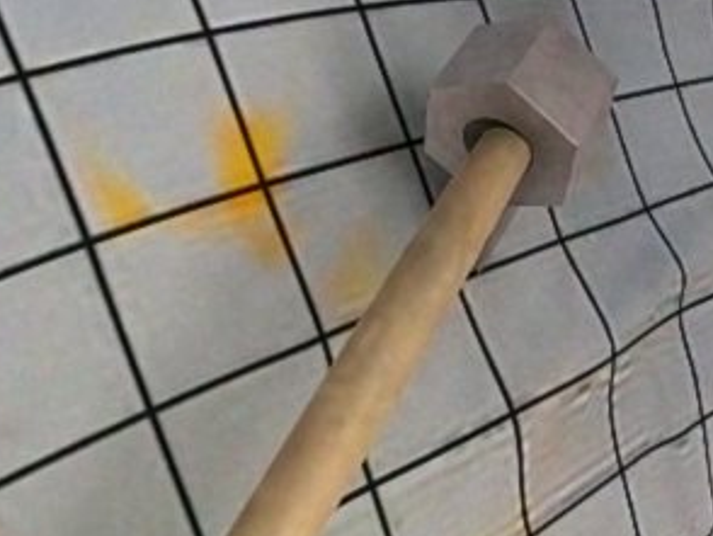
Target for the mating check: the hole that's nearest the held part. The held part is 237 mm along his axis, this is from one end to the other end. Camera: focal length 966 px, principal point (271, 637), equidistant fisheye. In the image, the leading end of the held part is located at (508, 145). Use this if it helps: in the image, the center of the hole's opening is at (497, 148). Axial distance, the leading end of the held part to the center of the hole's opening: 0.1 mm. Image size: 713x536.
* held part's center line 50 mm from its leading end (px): (410, 301)
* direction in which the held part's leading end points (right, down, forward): [0.50, -0.85, 0.18]
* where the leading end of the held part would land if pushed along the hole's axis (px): (508, 144)
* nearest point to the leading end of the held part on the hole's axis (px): (496, 148)
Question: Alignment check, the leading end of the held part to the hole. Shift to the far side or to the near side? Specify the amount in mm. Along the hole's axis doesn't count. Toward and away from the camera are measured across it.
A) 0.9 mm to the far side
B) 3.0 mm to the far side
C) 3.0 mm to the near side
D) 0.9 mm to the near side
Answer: B
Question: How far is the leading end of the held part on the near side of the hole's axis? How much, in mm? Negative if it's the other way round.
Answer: +3.0
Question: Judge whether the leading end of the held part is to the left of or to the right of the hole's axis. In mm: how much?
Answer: right, 1.7 mm
